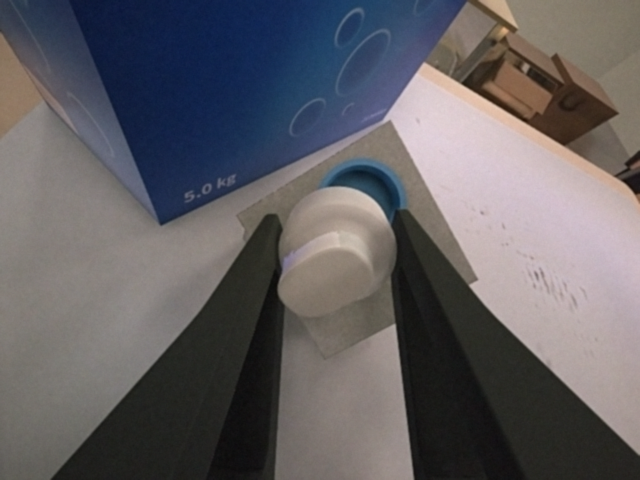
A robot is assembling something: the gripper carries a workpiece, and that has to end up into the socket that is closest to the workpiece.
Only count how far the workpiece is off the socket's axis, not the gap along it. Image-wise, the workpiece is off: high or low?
Low

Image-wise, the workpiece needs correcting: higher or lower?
Higher

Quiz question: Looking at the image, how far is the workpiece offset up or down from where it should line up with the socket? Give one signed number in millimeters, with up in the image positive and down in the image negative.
-11.1 mm

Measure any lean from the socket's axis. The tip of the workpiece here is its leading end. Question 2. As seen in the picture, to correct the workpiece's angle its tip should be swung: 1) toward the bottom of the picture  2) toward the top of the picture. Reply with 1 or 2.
1

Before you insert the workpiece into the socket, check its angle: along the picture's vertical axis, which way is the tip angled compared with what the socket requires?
Up

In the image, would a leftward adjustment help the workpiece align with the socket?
No
